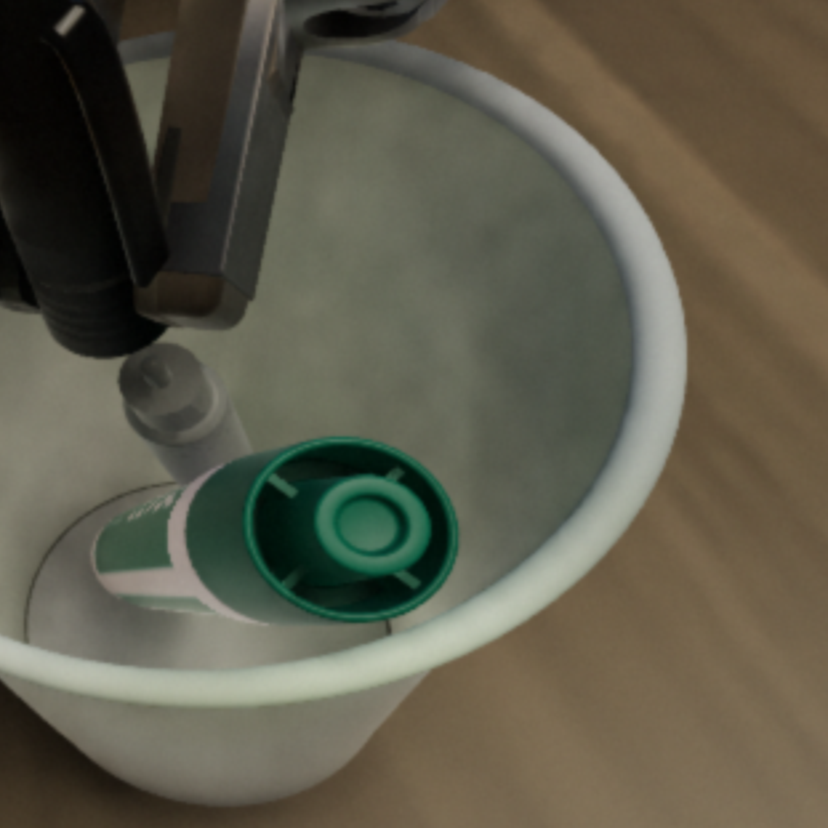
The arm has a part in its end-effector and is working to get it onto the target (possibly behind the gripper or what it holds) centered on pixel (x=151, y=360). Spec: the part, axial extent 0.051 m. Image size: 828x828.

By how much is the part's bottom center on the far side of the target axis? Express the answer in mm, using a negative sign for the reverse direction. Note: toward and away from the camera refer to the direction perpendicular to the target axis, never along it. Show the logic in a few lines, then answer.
Bottom at (108, 304), target at (151, 360)
Gap along the axis ≈ 19.9 mm
Pushed straight on, it lands at (126, 402)
Its miss has a component of 38.3 px toward the camera
Scale that way ≈ 7.55 px/mm
Offset = 38.3 / 7.55 = 5.1 mm
Answer: -5.1

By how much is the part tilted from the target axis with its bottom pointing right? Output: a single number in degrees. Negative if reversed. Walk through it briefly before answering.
Bottom at (108, 304)
30 mm back along its center line: (54, 124)
If it were straight, that would be at (72, 99)
The difference has a component of 22.1 px left
At about 13.69 px/mm, that's 22.1 / 13.69 = 1.6 mm
Its top leans asin(1.6 / 30) = 3° that way, so its bottom points right
Answer: 3

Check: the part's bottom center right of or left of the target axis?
Left

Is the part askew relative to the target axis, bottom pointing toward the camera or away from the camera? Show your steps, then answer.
Bottom at (108, 304)
30 mm back along its center line: (54, 124)
If it were straight, that would be at (72, 99)
The difference has a component of 19.7 px toward the camera
At about 9.07 px/mm, that's 19.7 / 9.07 = 2.2 mm
Its top leans asin(2.2 / 30) = 4° that way, so its bottom points away from the camera
Answer: Away
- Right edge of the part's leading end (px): (177, 292)
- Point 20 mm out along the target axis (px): (137, 257)
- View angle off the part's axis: 31°
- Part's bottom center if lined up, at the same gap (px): (138, 258)
